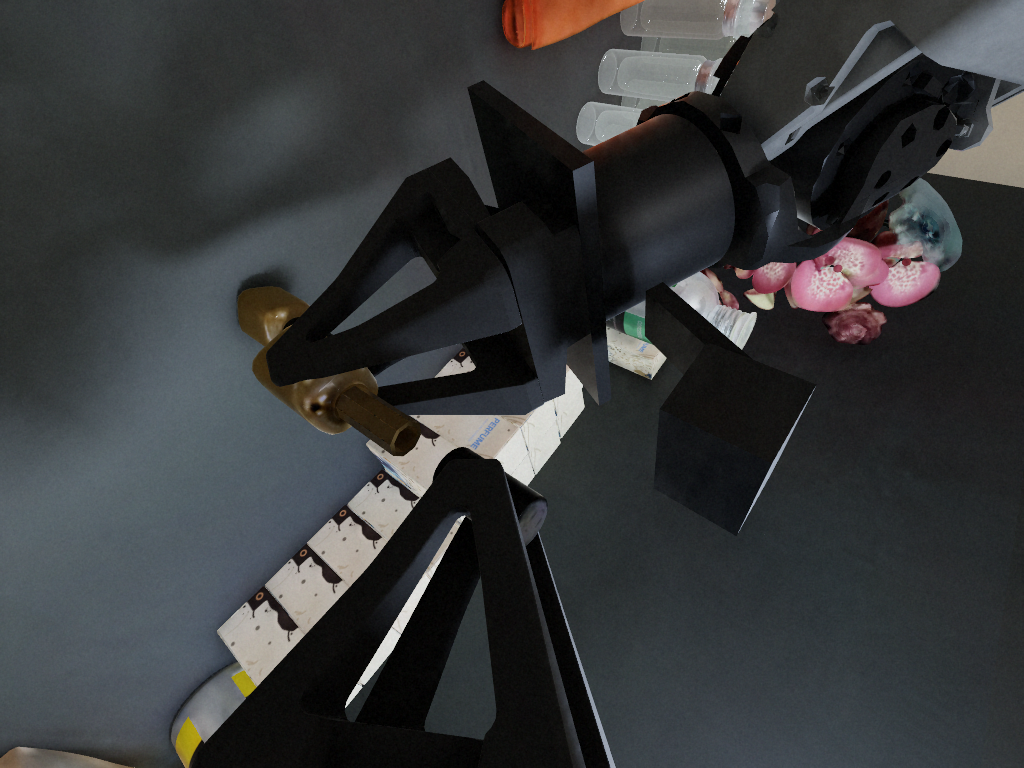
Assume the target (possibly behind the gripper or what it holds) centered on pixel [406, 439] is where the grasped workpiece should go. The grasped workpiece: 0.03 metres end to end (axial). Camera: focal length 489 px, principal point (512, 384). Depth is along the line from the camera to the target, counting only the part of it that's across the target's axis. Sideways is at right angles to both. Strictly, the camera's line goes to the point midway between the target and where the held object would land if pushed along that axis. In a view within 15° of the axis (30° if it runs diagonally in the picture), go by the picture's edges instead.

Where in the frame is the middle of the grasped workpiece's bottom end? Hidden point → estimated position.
(451, 470)
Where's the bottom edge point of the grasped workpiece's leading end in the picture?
(435, 493)
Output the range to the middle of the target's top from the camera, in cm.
14.7 cm
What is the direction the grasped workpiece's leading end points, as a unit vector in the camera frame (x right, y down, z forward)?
[-0.75, -0.38, 0.54]
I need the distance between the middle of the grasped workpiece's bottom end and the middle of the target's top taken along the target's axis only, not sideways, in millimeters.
14.6 mm
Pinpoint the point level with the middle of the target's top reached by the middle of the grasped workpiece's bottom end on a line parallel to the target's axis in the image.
(417, 446)
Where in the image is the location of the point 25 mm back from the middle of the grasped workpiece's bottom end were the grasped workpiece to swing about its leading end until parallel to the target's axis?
(519, 516)
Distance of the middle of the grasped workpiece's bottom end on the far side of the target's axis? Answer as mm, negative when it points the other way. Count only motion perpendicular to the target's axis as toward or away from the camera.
6.7
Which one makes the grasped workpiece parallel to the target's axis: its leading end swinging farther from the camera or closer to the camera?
closer
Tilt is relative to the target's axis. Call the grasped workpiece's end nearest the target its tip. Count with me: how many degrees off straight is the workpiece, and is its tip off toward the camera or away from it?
3 degrees, away from the camera.
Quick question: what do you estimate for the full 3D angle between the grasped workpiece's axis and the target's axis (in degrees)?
3°
